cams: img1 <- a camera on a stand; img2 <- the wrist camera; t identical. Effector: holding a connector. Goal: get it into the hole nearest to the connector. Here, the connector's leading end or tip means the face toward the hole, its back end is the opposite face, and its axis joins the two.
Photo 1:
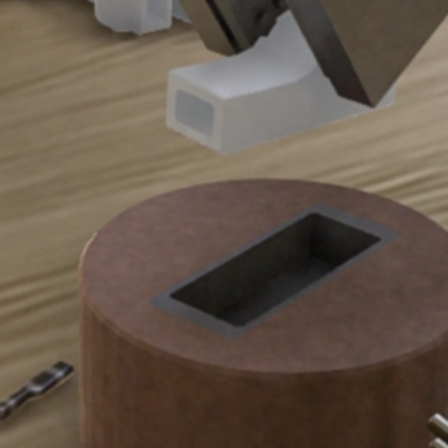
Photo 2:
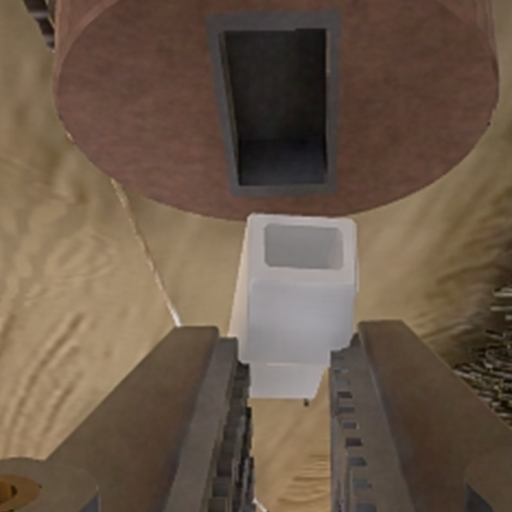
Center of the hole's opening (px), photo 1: (278, 266)
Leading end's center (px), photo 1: (282, 116)
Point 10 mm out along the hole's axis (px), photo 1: (281, 190)
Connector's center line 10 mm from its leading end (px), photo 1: (289, 31)
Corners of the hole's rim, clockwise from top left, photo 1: (166, 295), (313, 211), (383, 238), (239, 328)
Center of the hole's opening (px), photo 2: (278, 116)
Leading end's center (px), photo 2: (284, 286)
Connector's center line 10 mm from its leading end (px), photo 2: (286, 376)
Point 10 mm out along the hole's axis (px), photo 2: (281, 200)
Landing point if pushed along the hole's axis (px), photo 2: (279, 119)
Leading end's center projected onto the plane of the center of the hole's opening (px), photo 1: (276, 268)

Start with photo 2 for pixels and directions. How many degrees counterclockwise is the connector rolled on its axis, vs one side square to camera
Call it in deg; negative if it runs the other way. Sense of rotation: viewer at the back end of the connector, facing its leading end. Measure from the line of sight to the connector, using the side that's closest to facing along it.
-8

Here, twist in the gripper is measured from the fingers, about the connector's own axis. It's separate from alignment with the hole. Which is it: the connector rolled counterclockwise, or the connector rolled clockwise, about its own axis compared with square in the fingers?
Clockwise

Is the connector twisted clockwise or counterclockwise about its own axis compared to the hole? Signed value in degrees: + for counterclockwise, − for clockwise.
-9

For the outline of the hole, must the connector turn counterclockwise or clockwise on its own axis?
Counterclockwise

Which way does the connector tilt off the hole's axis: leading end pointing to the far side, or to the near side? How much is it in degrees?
Far side, 3°

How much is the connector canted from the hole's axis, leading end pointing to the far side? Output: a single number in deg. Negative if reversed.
3

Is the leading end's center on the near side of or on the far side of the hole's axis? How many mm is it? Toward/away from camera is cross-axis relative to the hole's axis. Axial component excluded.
0 mm

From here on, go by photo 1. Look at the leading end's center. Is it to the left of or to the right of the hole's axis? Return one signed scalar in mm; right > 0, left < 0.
0
